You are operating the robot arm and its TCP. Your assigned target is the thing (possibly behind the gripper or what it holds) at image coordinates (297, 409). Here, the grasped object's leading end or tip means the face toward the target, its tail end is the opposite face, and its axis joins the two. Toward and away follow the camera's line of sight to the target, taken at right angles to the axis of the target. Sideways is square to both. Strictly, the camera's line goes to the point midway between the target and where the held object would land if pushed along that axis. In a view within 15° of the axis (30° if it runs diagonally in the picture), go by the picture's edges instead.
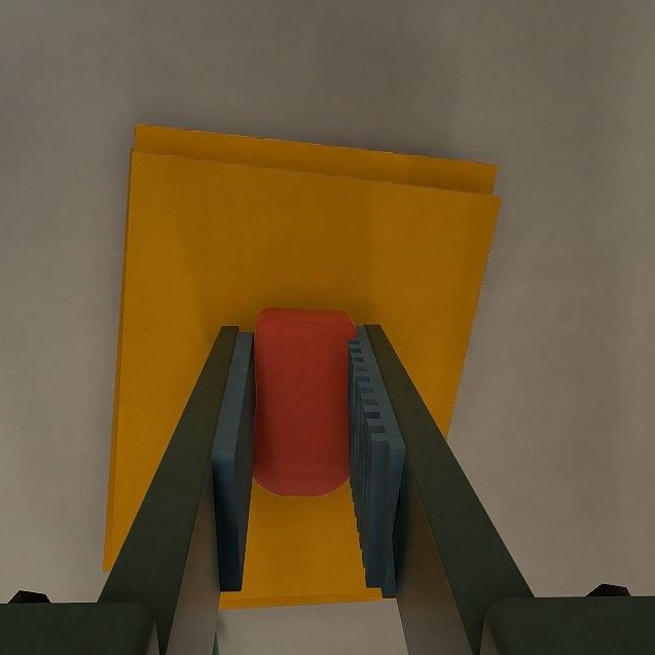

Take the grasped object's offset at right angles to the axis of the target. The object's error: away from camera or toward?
Toward the camera.
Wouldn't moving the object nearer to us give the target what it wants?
No
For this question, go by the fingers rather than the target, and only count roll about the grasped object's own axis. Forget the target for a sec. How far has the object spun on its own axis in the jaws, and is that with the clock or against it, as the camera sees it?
3 degrees with the clock
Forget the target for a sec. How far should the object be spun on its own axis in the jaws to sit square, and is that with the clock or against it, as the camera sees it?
3 degrees against the clock
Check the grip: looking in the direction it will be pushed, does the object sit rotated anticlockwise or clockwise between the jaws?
It sits rotated clockwise between the jaws.
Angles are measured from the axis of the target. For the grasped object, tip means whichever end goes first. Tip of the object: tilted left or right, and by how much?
Right by 9°
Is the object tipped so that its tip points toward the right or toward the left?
Its tip points toward the right.
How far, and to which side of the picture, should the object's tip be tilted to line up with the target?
9° to the left
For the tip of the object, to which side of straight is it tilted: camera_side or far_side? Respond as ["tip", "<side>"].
["tip", "far_side"]
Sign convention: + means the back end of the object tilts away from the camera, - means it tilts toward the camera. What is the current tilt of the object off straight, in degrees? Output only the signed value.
-6
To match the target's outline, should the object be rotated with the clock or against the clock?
with
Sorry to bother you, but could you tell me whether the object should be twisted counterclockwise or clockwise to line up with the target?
Clockwise
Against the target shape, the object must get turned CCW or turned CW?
CW
